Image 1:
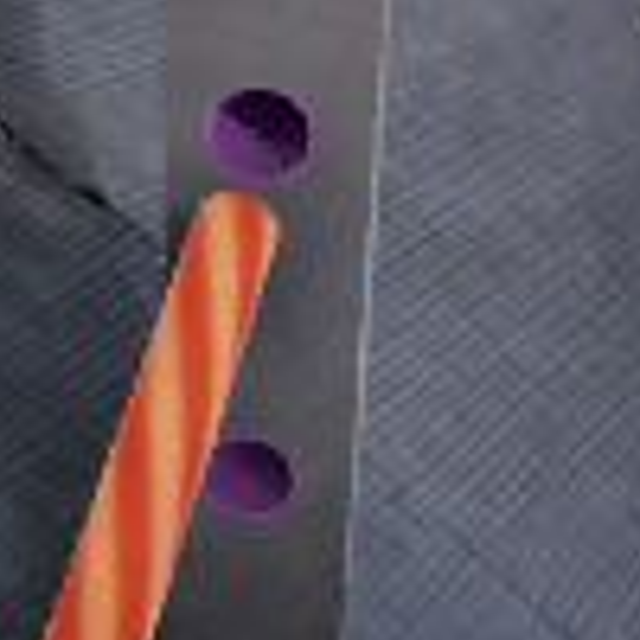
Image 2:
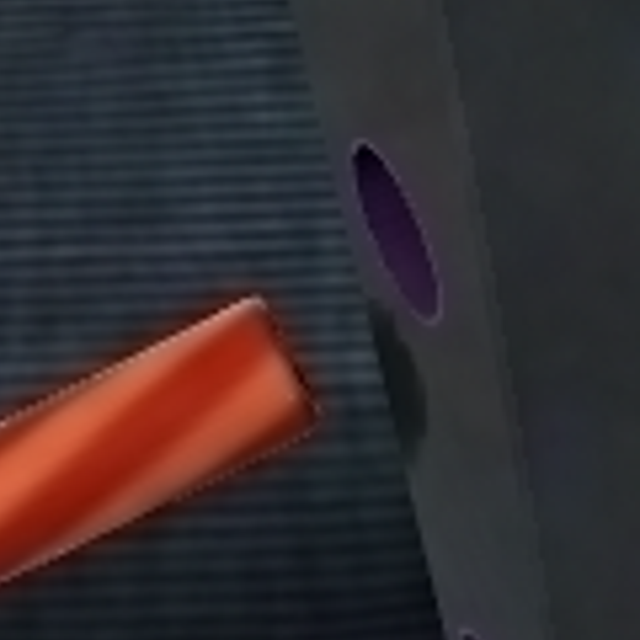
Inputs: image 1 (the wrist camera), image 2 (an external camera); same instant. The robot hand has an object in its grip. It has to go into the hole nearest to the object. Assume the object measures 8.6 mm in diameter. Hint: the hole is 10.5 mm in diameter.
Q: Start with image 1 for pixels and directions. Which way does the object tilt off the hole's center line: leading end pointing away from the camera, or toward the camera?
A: Toward
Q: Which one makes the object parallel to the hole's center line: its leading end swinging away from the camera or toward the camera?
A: Away
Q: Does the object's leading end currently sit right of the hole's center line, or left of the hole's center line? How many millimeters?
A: 0.6 mm left
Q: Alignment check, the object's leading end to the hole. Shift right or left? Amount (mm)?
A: 0.6 mm right
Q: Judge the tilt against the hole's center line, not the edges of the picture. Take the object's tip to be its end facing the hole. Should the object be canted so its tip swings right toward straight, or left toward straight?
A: Left
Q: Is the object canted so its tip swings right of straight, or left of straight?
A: Right
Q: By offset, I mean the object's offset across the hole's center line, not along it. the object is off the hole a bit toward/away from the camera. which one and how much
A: away, 6.7 mm
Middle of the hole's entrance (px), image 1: (259, 134)
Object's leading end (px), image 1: (237, 223)
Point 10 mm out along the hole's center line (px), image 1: (251, 180)
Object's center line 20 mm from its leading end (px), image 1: (193, 355)
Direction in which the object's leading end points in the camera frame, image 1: [0.29, -0.74, 0.60]
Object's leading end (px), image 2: (291, 358)
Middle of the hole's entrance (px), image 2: (394, 233)
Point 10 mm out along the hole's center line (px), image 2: (231, 301)
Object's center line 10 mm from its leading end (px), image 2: (140, 434)
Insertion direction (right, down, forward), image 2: [0.91, -0.35, 0.22]
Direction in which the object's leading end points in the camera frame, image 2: [0.89, -0.46, 0.02]
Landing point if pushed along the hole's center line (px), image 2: (404, 309)
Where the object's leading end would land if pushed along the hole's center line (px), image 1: (244, 188)
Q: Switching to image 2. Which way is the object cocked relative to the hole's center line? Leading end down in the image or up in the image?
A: Up
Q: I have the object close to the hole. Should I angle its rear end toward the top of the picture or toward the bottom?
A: Top
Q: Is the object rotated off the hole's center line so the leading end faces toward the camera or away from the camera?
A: Toward
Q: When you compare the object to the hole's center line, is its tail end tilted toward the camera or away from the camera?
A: Away
